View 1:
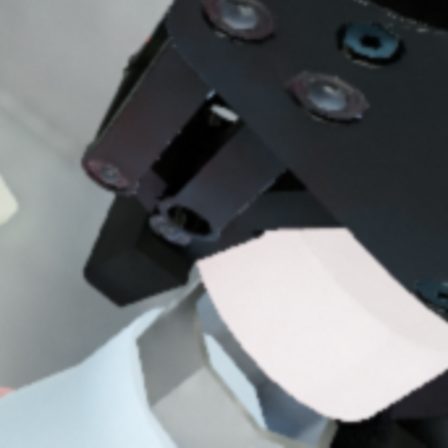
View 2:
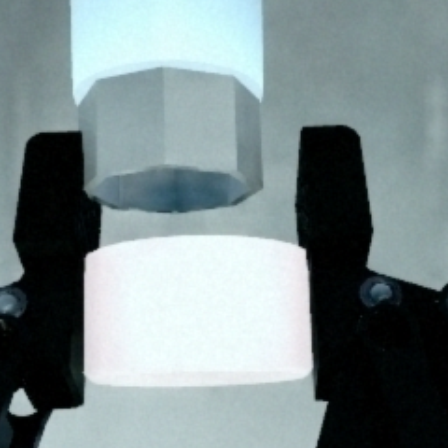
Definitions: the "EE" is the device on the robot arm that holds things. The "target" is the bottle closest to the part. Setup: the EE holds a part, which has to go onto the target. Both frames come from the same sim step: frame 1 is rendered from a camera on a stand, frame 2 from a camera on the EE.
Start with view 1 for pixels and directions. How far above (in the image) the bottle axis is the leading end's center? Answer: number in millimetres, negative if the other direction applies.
+4

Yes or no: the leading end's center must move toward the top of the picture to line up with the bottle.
no

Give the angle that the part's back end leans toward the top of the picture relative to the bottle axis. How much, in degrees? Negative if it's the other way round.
0
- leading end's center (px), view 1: (285,296)
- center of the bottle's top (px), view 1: (262,356)
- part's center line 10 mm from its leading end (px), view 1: (335,258)
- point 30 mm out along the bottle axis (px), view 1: (418,240)
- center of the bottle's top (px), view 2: (171,191)
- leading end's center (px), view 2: (197,259)
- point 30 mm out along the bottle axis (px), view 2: (176,418)
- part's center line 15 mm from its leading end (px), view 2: (199,371)
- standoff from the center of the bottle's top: 9 mm
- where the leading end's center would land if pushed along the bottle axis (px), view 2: (195,194)
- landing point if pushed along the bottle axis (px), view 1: (243,329)
